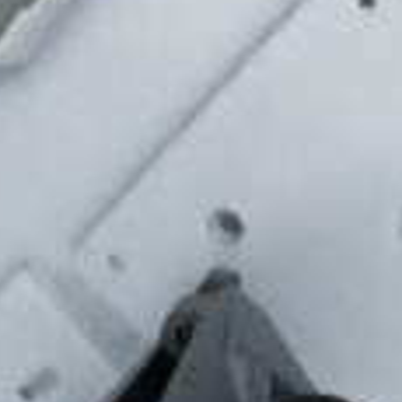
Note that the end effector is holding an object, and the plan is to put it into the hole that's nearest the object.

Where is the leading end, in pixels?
x=223, y=280

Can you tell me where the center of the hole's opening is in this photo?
x=224, y=228

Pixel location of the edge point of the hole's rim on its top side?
x=224, y=210

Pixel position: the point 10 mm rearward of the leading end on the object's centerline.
x=213, y=299

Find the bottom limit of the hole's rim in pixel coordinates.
x=224, y=246

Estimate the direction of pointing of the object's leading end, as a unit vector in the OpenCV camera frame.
[0.29, -0.26, 0.92]

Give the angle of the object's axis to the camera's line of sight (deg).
27 degrees

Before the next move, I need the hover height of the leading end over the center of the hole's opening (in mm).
9.5 mm

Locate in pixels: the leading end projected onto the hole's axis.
x=212, y=241

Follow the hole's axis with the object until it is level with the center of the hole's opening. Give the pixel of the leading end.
x=234, y=266

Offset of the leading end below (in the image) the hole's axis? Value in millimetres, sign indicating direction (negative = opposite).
9.4

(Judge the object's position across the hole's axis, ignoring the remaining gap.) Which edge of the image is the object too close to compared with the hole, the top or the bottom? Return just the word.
bottom

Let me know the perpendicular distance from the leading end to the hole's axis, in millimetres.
9.8 mm
